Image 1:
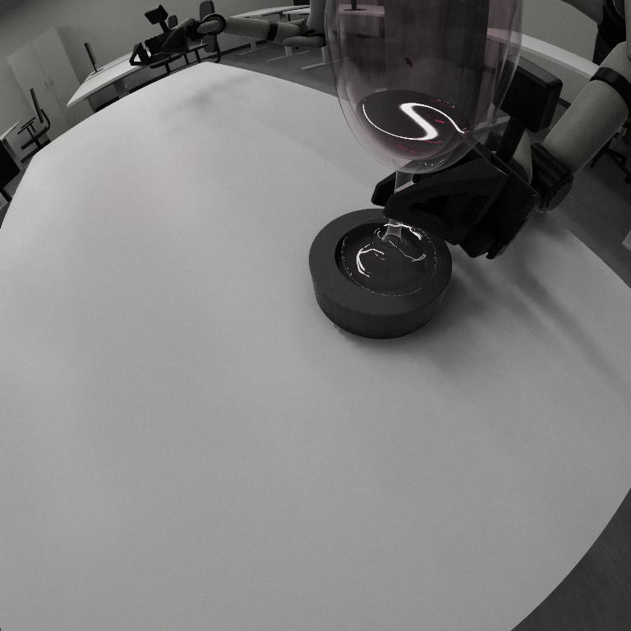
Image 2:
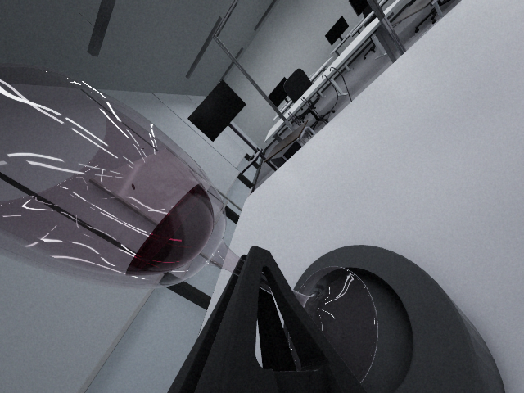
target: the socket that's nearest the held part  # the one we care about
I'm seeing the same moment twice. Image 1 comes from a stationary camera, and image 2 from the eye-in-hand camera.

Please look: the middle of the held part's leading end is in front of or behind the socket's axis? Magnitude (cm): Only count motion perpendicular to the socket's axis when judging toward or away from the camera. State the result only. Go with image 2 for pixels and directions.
behind, 0.7 cm
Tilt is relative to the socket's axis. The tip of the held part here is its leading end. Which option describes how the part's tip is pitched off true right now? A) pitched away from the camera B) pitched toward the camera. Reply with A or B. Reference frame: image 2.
B
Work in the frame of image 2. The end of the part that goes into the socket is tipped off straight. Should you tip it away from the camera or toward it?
away
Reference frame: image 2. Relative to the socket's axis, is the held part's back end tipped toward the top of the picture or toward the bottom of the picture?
down
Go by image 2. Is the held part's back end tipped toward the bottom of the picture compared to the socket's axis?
yes
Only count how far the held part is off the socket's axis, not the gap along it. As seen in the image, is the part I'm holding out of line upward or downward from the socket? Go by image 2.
downward
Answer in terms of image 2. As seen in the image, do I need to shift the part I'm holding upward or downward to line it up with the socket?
upward
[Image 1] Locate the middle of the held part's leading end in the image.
(389, 254)
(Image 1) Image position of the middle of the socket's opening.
(380, 253)
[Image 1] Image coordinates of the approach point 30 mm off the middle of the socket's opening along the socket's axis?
(382, 225)
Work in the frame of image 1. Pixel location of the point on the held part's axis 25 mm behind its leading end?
(393, 234)
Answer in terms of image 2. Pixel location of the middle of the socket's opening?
(345, 318)
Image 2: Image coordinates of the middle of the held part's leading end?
(326, 318)
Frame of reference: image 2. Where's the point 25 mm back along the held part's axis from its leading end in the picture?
(299, 302)
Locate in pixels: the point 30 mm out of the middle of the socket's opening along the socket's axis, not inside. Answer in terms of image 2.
(317, 298)
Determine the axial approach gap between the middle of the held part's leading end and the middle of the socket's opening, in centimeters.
0.7 cm
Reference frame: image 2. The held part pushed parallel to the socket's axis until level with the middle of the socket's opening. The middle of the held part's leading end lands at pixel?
(332, 322)
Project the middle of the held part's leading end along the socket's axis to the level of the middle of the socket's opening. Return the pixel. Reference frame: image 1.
(388, 261)
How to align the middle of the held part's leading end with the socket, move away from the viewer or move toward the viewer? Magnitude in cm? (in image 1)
away, 0.7 cm
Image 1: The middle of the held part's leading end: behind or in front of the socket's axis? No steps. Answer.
in front
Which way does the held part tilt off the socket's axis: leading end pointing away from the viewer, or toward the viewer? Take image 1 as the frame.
away
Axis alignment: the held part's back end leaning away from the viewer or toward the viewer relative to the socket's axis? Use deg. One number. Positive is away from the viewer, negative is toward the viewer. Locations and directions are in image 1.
-6
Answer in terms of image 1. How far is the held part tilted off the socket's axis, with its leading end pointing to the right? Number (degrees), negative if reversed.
-4
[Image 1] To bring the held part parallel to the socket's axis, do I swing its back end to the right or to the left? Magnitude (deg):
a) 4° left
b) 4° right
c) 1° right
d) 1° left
a
